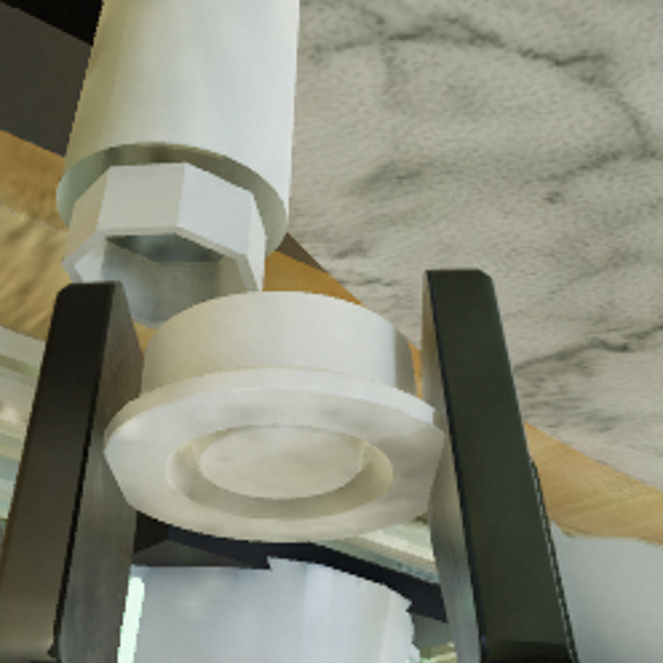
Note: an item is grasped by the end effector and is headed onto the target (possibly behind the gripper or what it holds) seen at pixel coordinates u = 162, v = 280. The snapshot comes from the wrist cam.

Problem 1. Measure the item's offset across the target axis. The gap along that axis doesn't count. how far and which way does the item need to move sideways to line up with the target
14 mm left
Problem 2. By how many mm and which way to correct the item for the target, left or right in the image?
14 mm left
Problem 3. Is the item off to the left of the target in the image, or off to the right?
It's off to the right.
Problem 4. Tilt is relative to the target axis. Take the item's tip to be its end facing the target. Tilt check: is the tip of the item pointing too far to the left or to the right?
left
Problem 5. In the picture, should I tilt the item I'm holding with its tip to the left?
No
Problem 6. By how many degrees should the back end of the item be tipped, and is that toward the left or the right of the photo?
3.2°, toward the left.
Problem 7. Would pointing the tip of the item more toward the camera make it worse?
No
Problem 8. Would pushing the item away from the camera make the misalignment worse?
No
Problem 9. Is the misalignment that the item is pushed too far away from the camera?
No
